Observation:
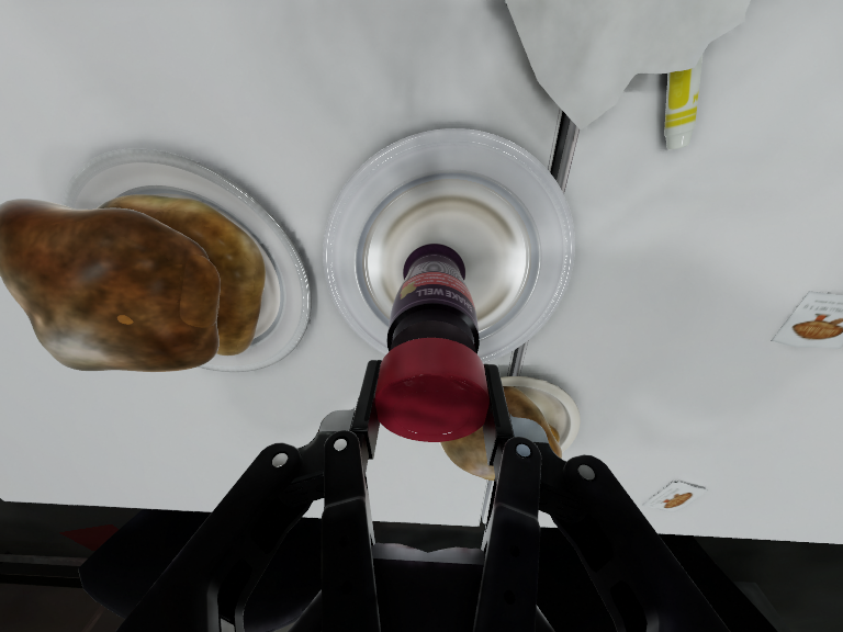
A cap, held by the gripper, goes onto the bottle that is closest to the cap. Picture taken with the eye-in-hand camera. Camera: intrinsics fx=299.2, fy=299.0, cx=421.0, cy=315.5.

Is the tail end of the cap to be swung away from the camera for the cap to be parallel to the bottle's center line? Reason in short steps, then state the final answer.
If it were straight, the cap would be seen about 42° from end-on
It's seen about 50° from end-on
Its tail end leans 50 - 42 = 8° away from the camera, so its leading end points toward the camera
Final answer: No

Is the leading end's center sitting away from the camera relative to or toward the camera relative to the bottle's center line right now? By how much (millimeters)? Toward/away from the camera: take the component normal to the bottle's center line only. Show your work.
Leading end at (431, 375), bottle at (432, 358)
Gap along the axis ≈ 6.6 mm
Pushed straight on, it lands at (431, 366)
Its miss has a component of 8.1 px away from the camera
Scale that way ≈ 1.61 px/mm
Offset = 8.1 / 1.61 = 5.0 mm
Final answer: Away, 5.0 mm

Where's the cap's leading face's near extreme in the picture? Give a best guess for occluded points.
(432, 336)

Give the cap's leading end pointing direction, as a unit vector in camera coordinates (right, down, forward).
[0.03, -0.63, 0.78]

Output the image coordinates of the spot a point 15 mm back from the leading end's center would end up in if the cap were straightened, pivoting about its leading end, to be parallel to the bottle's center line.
(431, 399)
